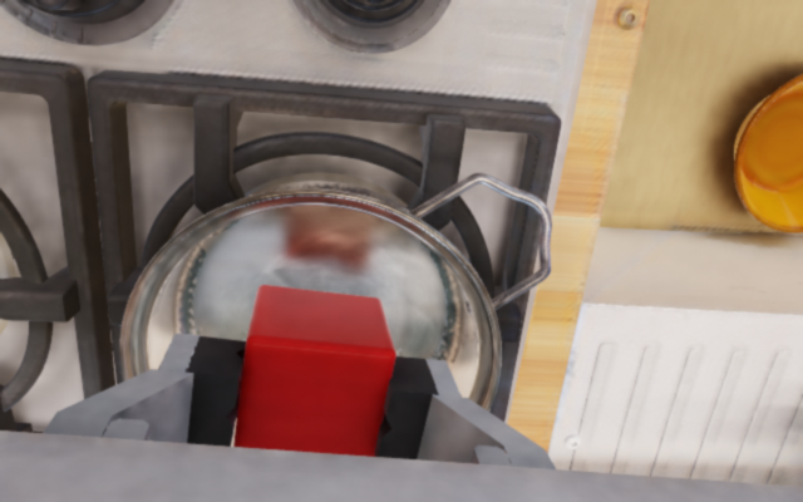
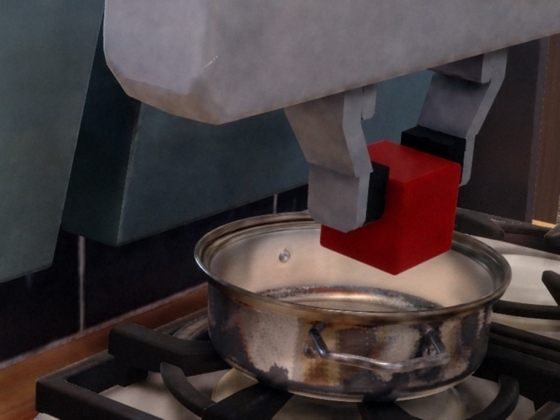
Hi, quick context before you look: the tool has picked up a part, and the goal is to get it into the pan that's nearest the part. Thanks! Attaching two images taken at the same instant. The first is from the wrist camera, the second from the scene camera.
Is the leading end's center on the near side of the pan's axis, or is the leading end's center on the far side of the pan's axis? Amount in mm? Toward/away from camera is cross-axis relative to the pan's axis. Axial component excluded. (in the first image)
near side, 10.9 mm
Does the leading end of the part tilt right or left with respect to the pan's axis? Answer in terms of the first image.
left
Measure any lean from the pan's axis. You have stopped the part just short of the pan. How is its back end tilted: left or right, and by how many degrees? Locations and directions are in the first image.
Right, 4°
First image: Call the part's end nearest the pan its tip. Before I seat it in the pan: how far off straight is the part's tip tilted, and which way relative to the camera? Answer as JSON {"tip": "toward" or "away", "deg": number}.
{"tip": "away", "deg": 4}
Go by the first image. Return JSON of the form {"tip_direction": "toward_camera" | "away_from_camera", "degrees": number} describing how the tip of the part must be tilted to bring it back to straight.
{"tip_direction": "toward_camera", "degrees": 4}
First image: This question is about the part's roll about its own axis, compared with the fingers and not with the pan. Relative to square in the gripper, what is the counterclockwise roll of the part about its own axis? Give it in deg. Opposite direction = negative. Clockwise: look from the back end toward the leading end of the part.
0
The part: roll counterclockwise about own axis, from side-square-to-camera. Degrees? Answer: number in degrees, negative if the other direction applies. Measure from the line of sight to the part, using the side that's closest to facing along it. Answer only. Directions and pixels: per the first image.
-9
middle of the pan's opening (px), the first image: (315, 371)
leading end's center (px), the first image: (312, 344)
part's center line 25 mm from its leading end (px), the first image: (313, 400)
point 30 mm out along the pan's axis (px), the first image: (305, 449)
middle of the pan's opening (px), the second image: (352, 256)
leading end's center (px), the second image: (385, 249)
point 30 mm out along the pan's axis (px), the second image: (359, 163)
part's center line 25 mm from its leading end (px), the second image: (393, 172)
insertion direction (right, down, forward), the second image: [-0.06, 0.96, 0.28]
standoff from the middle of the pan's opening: 4.8 mm
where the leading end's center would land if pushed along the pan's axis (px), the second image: (383, 263)
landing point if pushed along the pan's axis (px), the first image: (314, 334)
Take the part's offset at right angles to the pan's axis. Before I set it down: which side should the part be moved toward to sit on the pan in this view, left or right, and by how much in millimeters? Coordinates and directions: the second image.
Left, 9.9 millimeters
